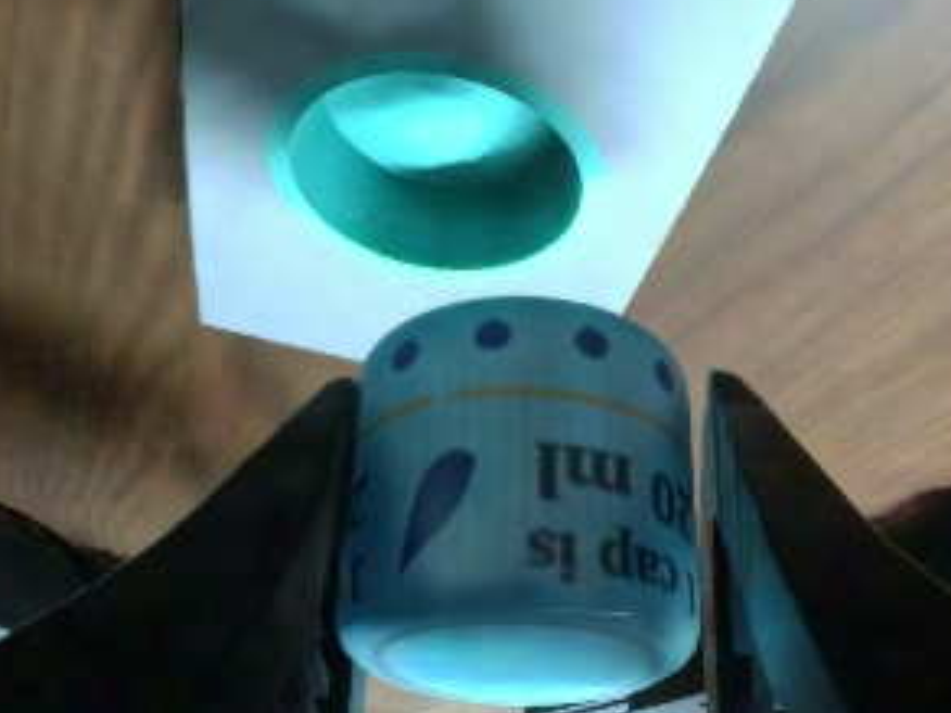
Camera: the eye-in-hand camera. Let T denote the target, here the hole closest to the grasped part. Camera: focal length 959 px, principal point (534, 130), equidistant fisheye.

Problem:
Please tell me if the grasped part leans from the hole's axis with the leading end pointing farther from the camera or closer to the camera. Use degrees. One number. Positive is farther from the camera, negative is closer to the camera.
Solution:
5.9
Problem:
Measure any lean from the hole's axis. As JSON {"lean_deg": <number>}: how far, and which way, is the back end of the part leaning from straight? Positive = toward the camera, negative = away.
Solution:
{"lean_deg": 5.9}
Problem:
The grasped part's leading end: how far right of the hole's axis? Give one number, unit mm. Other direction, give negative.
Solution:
13.6
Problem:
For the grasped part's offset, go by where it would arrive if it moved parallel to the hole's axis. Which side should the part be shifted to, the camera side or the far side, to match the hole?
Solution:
The far side, 3.3 mm.
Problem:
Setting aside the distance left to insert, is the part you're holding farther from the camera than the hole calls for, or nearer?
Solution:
Nearer
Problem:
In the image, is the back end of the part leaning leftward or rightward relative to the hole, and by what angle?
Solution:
Rightward, 3.6°
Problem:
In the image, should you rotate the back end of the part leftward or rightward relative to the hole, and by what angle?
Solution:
Leftward, 3.6°
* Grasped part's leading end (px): (522, 391)
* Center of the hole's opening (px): (433, 182)
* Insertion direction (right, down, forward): [0.09, -0.71, 0.69]
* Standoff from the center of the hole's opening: 29.0 mm
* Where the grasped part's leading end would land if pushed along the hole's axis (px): (544, 182)
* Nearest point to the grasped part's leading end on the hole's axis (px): (393, 386)
